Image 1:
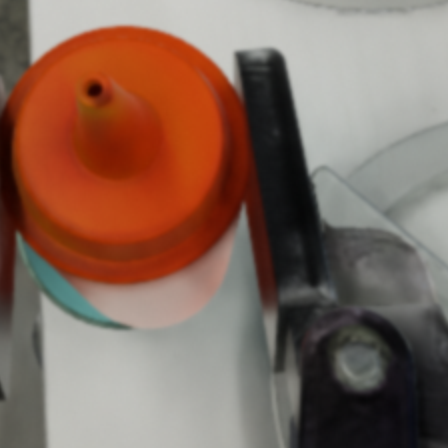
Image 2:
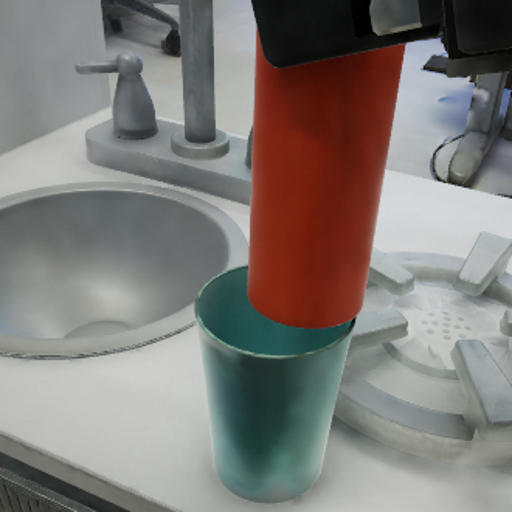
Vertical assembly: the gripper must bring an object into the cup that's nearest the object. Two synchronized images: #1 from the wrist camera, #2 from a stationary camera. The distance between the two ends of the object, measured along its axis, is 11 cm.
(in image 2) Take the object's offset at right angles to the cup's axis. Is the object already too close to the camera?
No
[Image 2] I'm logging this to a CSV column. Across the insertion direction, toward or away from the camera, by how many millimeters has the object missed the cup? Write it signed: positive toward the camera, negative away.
-2.0
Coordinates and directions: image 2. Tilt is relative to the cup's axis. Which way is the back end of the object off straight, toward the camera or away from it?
Away from the camera, by 4°.
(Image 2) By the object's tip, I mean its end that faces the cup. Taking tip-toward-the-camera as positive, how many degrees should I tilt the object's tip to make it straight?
-4 degrees
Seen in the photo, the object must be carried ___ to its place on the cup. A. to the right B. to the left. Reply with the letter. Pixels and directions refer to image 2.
B
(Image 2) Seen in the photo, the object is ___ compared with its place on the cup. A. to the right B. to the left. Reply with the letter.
A
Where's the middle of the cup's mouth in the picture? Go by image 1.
(123, 210)
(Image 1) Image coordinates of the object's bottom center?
(148, 241)
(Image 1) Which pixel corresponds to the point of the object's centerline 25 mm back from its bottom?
(142, 220)
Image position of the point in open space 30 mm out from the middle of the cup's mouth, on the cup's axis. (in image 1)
(103, 185)
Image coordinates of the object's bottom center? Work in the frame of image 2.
(305, 297)
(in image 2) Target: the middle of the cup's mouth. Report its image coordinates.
(276, 305)
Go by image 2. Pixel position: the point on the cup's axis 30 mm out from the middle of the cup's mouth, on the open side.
(281, 213)
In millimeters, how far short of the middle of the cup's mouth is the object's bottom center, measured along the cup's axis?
2.0 mm
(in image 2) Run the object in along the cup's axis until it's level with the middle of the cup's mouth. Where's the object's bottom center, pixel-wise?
(304, 303)
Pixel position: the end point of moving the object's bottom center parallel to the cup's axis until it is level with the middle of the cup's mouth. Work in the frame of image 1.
(149, 242)
